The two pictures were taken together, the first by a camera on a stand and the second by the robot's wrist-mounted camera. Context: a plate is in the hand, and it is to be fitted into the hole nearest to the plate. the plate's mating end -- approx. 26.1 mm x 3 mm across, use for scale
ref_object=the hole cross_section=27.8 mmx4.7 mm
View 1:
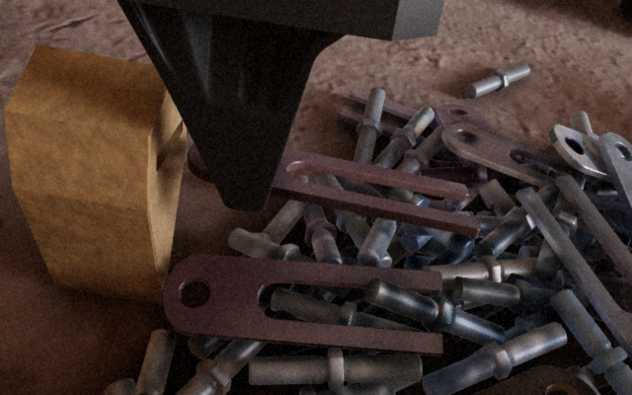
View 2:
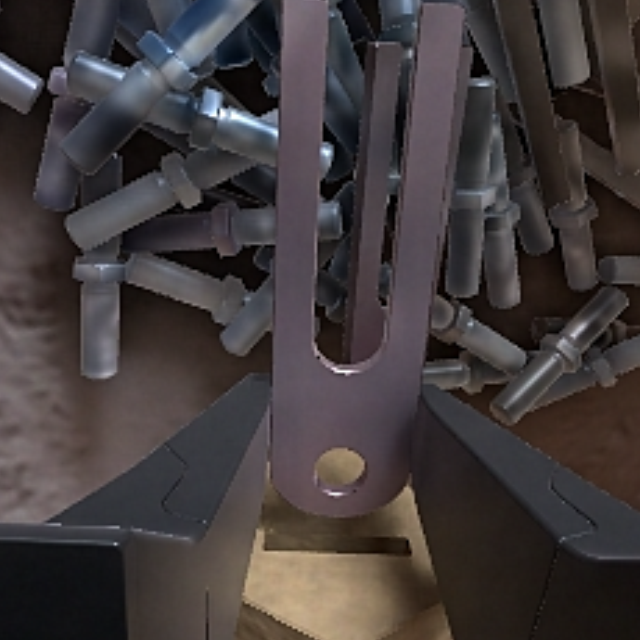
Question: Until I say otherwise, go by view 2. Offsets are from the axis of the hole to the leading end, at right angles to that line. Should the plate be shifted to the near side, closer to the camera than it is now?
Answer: Yes
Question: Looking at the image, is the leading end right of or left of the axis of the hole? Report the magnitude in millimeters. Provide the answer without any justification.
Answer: 0.7 mm left
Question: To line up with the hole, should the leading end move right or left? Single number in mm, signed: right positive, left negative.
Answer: +0.7
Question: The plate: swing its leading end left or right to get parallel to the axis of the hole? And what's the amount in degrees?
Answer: 1 degree left
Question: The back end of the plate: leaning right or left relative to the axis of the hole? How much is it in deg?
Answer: 1 degree left
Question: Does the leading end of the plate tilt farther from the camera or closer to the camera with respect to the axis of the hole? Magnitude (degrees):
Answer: 2 degrees closer
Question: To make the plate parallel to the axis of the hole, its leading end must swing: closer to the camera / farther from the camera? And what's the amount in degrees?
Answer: 2 degrees farther
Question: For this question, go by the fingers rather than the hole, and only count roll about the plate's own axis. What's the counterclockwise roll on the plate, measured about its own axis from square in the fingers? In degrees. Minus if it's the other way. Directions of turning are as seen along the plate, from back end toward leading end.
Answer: 0
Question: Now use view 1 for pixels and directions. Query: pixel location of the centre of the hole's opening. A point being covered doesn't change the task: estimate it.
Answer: x=170, y=143
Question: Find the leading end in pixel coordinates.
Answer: x=188, y=152
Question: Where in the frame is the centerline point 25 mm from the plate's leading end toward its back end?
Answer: x=271, y=168
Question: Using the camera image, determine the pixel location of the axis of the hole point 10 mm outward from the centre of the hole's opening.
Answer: x=204, y=149
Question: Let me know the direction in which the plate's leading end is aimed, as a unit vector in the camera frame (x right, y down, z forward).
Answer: [-0.98, -0.20, -0.05]
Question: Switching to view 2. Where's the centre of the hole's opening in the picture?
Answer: x=337, y=544
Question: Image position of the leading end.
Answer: x=336, y=513
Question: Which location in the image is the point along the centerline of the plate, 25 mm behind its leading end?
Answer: x=344, y=392
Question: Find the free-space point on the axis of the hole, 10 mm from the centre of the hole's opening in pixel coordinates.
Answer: x=341, y=500
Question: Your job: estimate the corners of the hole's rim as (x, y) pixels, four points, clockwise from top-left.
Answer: x=263, y=532, x=408, y=538, x=412, y=556, x=262, y=550
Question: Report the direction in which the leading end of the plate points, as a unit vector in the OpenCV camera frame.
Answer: [-0.05, 0.95, 0.30]
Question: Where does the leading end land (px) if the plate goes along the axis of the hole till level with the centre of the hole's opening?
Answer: x=334, y=536
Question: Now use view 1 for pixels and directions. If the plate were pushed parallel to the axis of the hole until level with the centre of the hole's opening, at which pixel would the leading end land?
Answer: x=170, y=148
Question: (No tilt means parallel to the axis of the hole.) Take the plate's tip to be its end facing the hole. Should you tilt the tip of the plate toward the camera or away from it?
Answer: away
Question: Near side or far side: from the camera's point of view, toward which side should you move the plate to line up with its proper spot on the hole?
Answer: Near side
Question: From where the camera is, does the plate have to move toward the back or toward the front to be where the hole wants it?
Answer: front
